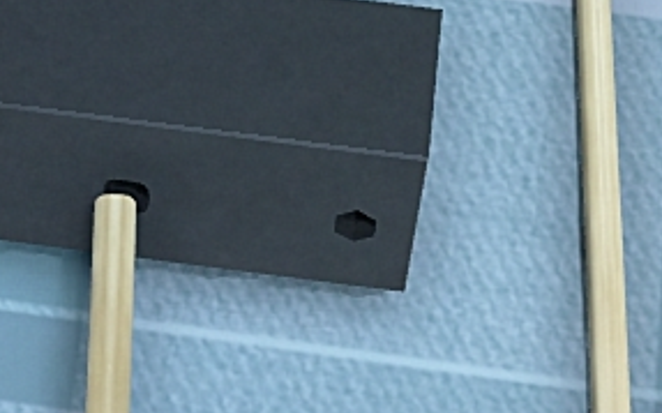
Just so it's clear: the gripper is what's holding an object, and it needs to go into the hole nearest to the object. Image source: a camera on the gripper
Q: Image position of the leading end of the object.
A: (115, 206)
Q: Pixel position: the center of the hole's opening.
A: (126, 196)
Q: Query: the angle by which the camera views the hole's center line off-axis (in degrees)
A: 48.0°
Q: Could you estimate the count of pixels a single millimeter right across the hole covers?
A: 7.8
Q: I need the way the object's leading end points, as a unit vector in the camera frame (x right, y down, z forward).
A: [-0.01, -0.77, 0.63]
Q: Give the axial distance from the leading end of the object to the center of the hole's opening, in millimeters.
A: 8 mm
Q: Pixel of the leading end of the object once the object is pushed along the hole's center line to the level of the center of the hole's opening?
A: (124, 162)
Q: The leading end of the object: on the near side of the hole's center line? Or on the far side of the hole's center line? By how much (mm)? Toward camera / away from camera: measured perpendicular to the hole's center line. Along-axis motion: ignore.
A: near side, 6 mm
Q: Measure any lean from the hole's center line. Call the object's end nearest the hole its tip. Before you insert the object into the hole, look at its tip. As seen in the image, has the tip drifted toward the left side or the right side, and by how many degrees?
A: The left side, 7.3 degrees
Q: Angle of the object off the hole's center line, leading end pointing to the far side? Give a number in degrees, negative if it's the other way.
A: +1.5
